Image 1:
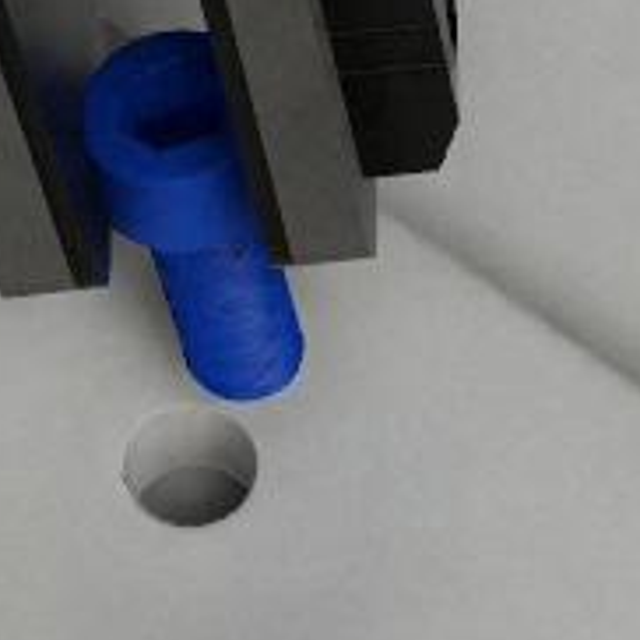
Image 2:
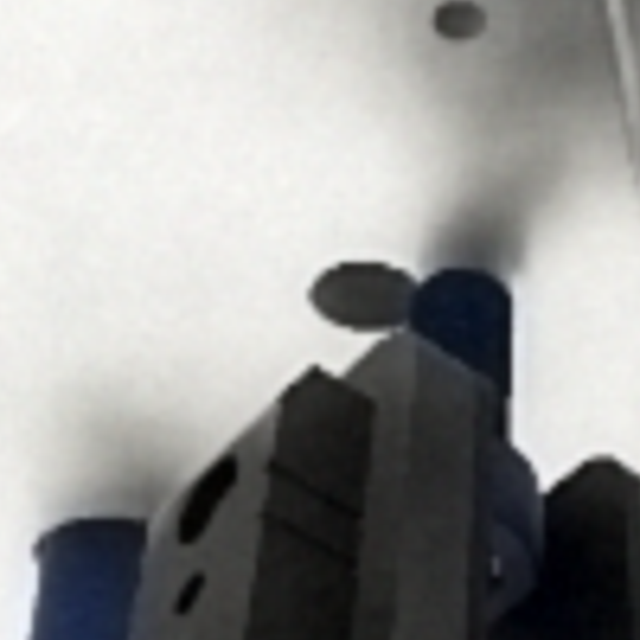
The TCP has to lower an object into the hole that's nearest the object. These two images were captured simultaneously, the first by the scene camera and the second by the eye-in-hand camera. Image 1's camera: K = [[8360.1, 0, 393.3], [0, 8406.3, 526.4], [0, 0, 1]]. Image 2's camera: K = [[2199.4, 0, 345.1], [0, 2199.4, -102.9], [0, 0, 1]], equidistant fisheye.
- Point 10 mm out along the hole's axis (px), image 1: [184, 398]
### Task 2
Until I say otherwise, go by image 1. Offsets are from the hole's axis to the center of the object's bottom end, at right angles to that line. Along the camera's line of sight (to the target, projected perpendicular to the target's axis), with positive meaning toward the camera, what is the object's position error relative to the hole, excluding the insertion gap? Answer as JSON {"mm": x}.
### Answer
{"mm": -6.7}
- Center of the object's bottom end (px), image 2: [460, 303]
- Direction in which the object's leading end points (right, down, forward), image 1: [0.16, 0.56, 0.81]
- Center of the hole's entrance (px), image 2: [366, 297]
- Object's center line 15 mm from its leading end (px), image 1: [206, 223]
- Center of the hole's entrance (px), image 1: [189, 464]
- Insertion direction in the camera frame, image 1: [0.01, 0.43, 0.90]
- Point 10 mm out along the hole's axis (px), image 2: [359, 401]
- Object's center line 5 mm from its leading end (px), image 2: [458, 346]
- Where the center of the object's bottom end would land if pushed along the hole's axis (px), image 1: [246, 371]
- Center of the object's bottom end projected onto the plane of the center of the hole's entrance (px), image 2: [461, 277]
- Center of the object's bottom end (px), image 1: [245, 354]
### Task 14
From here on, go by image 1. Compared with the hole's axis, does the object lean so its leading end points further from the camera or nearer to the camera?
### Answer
Nearer
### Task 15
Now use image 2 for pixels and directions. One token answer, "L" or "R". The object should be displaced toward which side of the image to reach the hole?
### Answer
L
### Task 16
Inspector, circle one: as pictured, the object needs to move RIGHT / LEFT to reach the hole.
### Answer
Left
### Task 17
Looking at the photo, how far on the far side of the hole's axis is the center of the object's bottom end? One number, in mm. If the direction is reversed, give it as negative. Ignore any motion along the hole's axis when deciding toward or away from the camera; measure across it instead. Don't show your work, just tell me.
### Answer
-3.1
